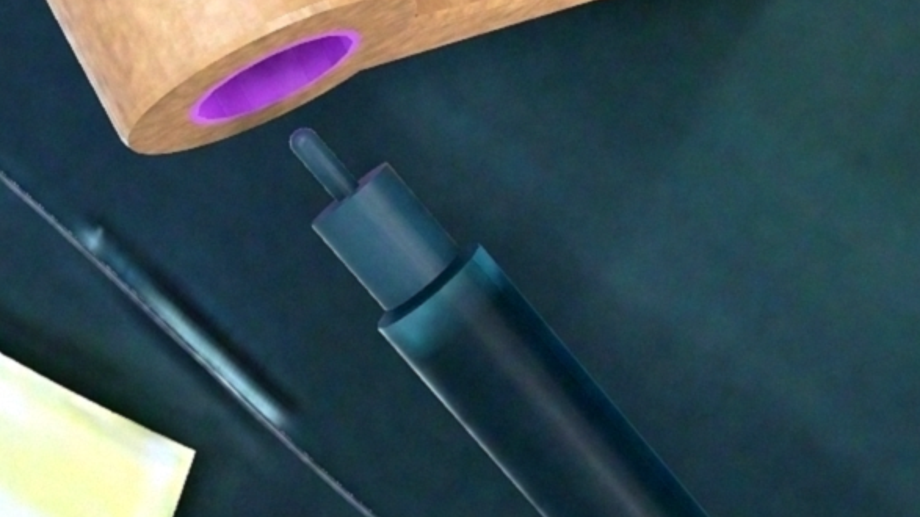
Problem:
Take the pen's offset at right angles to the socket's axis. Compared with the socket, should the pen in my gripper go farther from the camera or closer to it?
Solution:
It should go farther from the camera.
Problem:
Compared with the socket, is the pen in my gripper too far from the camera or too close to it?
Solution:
It's too close to the camera.
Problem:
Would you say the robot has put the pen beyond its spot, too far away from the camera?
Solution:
No
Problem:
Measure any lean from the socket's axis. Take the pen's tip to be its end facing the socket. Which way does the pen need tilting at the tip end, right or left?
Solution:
Right
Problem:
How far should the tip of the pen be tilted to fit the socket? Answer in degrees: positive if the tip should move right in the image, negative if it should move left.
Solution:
+13°
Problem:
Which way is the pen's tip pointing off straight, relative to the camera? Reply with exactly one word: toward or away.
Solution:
toward
